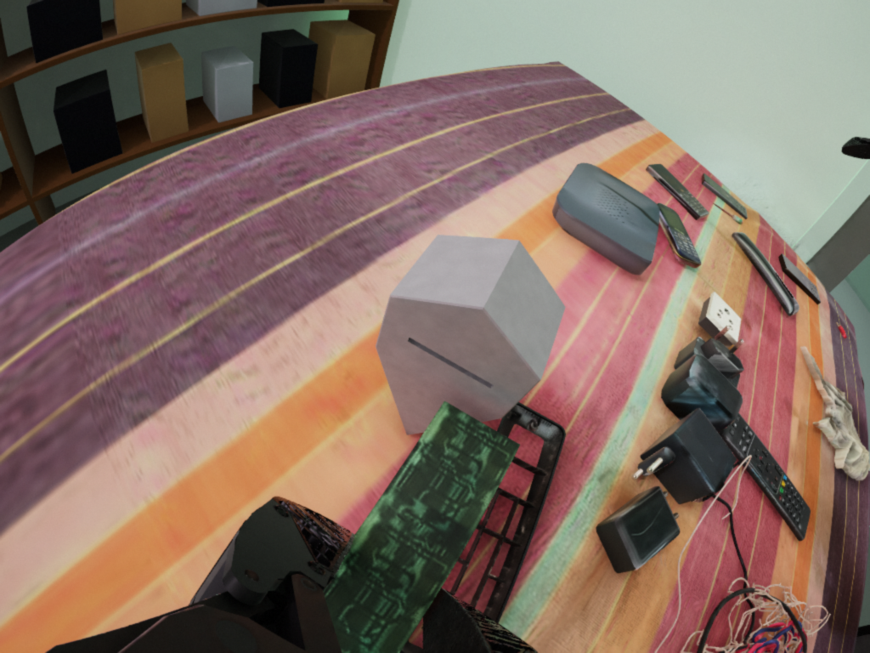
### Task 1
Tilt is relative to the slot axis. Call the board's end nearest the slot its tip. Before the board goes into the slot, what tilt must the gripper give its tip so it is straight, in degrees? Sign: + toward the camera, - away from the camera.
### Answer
-3°
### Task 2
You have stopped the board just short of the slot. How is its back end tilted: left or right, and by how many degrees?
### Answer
Left, 4°
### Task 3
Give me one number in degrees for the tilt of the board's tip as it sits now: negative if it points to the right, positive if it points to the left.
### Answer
-4°
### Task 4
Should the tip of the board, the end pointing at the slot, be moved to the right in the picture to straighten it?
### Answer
No
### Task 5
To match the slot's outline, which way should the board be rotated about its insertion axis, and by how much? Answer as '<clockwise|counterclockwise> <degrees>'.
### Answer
clockwise 6
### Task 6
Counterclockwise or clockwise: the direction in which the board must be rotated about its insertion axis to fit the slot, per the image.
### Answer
clockwise
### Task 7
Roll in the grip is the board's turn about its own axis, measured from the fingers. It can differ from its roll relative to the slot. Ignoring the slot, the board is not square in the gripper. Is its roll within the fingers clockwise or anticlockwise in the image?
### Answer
Anticlockwise
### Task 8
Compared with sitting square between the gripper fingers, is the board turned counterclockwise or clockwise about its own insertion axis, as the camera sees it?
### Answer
Counterclockwise
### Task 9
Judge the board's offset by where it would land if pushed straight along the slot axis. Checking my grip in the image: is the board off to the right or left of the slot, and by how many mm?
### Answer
Right, 24.8 mm
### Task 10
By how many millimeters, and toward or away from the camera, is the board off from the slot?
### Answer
17.5 mm away from the camera.
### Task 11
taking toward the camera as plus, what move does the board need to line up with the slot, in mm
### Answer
+17.5 mm
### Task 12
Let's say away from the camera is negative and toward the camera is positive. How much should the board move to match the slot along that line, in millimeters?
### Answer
+17.5 mm
